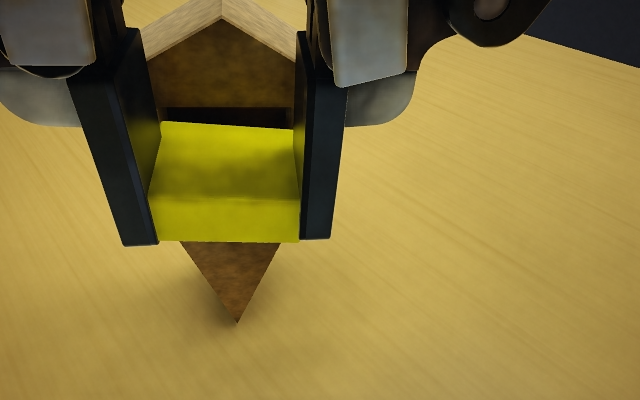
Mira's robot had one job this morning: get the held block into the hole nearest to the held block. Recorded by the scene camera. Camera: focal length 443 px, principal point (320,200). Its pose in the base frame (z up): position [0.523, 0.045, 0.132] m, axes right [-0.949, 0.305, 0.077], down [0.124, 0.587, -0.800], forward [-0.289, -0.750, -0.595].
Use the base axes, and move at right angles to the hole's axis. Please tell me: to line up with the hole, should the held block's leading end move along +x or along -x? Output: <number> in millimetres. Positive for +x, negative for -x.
0.6
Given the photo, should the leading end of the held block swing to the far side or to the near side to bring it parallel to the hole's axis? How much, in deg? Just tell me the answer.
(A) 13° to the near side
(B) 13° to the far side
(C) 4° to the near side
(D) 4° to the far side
D
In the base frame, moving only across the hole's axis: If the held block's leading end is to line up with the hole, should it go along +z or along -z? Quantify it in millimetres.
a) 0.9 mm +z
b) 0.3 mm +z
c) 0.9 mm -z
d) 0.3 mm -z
a
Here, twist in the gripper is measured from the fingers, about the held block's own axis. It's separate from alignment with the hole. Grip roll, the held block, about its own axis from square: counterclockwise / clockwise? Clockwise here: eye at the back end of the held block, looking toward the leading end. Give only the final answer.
Clockwise
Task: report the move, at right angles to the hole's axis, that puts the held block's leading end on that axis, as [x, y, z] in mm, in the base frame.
[0.6, -0.1, 0.9]
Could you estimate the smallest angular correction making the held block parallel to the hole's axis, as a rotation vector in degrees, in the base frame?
[4, -1, 2]
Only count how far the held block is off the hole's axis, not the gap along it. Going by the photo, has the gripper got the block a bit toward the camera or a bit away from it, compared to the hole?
A bit away from the camera, 0.8 mm.
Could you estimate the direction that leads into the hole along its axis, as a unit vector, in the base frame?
[-0.14, -0.99, 0.00]
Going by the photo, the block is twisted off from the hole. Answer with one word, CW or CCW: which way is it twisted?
CW
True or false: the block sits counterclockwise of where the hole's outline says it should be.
False.
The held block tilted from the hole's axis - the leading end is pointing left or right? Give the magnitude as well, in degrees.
Right, 2°
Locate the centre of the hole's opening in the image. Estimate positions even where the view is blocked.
(227,132)
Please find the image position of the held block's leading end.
(230,145)
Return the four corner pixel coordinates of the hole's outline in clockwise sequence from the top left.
(155,107), (293,107), (291,154), (162,156)
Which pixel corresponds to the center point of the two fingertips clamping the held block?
(232,213)
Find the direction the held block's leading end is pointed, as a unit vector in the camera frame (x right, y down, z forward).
[-0.13, -0.66, 0.74]
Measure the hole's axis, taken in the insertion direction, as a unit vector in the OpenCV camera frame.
[-0.17, -0.60, 0.78]
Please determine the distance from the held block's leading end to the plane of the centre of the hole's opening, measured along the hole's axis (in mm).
5.4 mm
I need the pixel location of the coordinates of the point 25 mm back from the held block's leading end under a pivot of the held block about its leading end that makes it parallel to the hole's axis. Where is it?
(231,208)
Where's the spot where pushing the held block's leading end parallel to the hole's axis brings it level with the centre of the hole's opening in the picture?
(230,135)
